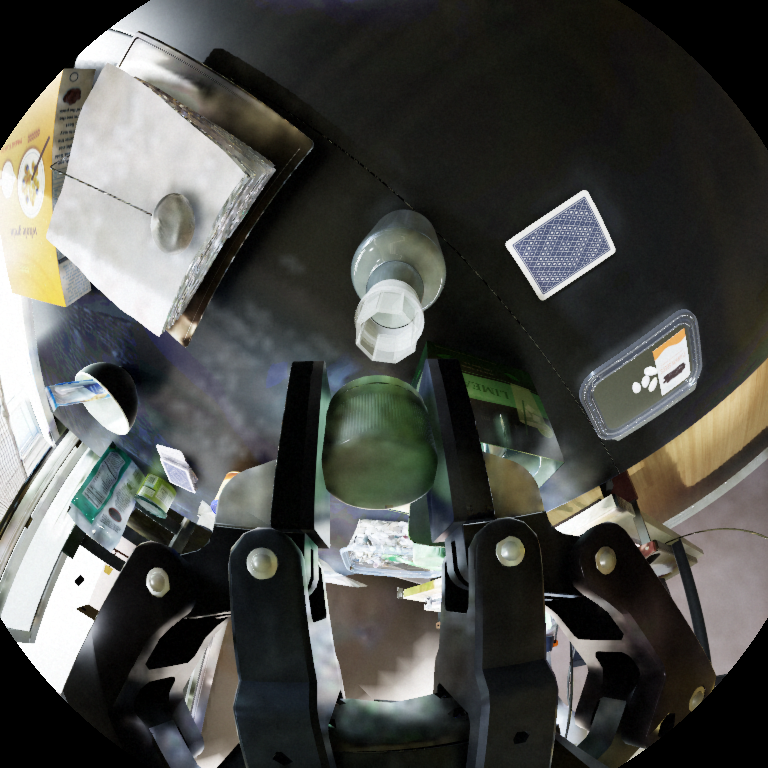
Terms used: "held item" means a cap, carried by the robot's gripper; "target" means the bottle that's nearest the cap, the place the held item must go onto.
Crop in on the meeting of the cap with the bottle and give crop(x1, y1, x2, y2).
crop(260, 260, 510, 510)
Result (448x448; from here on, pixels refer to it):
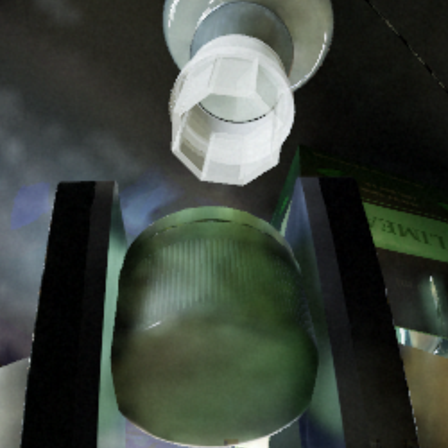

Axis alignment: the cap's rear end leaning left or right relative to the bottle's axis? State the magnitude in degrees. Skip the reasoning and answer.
right, 8°

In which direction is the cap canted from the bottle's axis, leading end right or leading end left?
left

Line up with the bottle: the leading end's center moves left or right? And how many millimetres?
left, 1.2 mm

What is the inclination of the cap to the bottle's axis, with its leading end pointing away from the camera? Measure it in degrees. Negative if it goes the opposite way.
6

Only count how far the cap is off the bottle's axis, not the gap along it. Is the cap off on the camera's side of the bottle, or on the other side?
the other side

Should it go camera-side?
Yes.
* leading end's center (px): (209, 281)
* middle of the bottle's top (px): (226, 137)
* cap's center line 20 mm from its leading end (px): (214, 391)
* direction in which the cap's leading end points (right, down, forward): [-0.05, -0.55, 0.84]

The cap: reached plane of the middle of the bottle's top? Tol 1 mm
no
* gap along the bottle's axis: 29.4 mm
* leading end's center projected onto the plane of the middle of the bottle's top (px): (227, 168)
